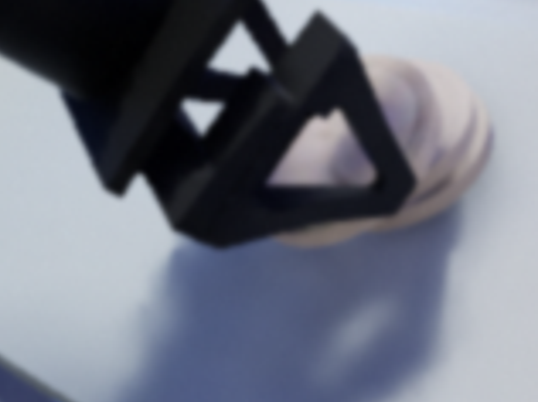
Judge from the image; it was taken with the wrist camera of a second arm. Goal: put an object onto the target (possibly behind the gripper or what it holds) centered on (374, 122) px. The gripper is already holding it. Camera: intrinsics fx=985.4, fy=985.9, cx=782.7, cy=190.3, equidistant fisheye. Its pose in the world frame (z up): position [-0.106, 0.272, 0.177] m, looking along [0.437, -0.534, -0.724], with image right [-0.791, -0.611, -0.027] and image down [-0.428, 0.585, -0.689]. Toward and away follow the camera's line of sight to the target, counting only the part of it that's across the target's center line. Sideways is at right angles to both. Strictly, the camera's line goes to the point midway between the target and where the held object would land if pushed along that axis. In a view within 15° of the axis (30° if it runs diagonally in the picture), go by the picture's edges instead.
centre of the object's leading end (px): (342, 153)
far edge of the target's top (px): (351, 70)
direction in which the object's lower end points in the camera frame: [0.13, 0.58, 0.80]
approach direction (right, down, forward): [0.03, 0.69, 0.72]
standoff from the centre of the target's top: 0.0138 m
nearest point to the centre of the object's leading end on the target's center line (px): (363, 95)
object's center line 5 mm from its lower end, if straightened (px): (338, 143)
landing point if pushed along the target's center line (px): (355, 181)
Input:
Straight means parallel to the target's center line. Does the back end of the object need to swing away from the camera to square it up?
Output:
Yes
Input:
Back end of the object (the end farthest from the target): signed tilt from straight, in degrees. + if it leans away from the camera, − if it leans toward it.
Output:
-3.2°
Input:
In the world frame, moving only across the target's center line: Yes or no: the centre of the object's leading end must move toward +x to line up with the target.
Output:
yes
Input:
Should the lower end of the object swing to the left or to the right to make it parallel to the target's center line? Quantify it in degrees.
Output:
left, 9.5°
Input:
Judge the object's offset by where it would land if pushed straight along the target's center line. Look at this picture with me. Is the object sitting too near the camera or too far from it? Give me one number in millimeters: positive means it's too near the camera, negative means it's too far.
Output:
+26.8 mm
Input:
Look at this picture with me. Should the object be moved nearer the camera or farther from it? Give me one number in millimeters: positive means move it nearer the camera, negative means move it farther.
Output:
-26.8 mm
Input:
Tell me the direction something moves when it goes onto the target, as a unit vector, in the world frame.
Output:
[0.00, 0.00, -1.00]
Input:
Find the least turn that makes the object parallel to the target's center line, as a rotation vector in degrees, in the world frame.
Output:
[10, 0, 0]
